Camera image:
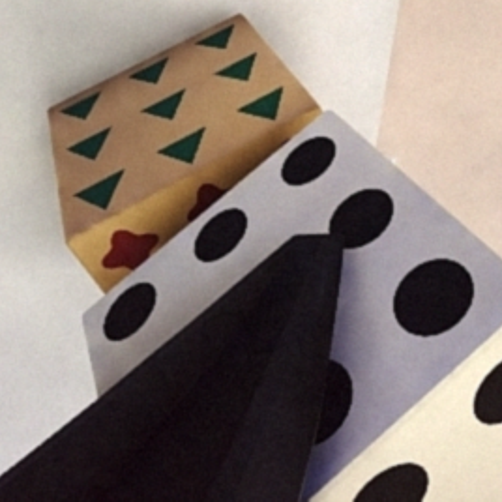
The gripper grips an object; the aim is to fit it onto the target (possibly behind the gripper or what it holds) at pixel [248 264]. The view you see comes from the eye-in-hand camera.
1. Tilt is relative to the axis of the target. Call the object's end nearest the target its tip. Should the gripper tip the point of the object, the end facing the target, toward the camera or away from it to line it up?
Toward the camera
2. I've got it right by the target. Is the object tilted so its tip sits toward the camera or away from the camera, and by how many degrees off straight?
Tip away from the camera, 4.1°
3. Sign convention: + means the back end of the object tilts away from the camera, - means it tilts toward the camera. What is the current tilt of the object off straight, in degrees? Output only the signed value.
-4.1
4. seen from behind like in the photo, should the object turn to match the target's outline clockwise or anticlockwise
clockwise
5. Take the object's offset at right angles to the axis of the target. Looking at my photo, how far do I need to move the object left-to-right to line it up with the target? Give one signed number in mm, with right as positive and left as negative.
-4.9 mm
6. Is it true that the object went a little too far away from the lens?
No
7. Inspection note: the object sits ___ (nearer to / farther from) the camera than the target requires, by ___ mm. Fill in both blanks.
Nearer to, 4.1 mm
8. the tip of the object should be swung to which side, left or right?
right
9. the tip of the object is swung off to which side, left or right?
left
